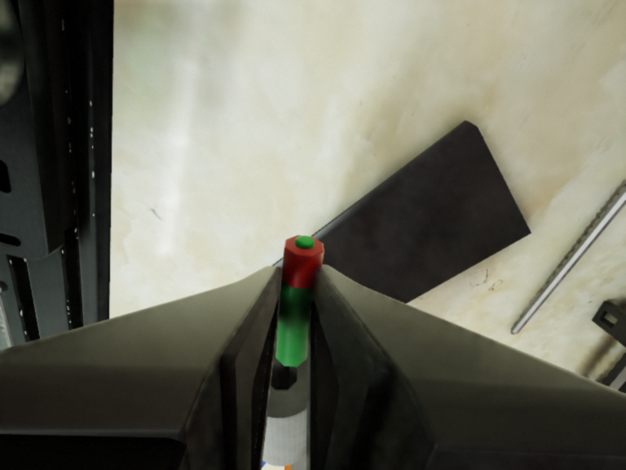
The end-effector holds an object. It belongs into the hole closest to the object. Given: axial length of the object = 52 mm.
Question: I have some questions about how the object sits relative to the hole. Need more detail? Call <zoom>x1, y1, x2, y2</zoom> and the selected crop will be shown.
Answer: <zoom>180, 250, 390, 460</zoom>
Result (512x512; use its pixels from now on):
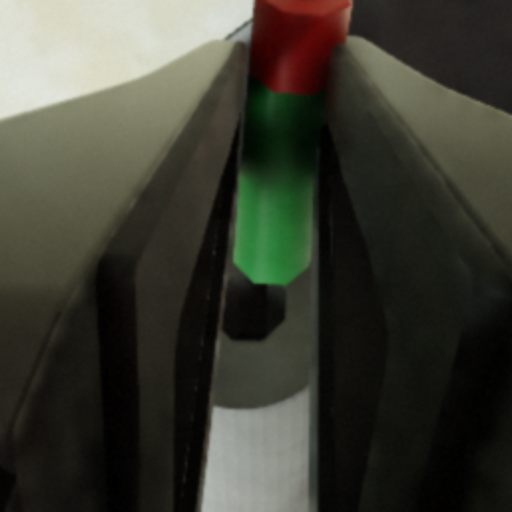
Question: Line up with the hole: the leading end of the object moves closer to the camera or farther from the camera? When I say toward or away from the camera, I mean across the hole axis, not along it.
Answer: farther
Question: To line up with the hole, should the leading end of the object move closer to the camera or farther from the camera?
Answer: farther
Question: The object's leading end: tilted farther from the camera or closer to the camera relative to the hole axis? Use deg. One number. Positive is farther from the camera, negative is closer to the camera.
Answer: -1
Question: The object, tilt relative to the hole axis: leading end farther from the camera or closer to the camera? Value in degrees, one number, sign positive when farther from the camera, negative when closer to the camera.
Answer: -1
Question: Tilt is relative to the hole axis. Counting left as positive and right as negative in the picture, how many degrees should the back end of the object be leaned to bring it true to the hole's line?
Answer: 5°
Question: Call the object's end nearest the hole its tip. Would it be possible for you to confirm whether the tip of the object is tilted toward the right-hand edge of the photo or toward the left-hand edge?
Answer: It is tilted toward the left-hand edge.
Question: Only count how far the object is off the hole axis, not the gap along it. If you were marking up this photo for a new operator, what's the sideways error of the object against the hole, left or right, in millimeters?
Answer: Right, 3.8 mm
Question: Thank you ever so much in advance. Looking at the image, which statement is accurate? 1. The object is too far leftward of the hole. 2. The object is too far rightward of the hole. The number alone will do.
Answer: 2
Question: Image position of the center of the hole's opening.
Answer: [249, 304]
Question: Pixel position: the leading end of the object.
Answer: [271, 252]
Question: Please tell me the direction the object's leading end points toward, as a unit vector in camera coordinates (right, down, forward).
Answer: [-0.12, 0.87, 0.47]
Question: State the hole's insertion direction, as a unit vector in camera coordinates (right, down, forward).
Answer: [-0.04, 0.87, 0.50]
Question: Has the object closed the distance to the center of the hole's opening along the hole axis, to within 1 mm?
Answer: no
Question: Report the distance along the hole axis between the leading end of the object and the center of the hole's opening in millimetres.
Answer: 19.7 mm
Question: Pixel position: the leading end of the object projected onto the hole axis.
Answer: [248, 233]
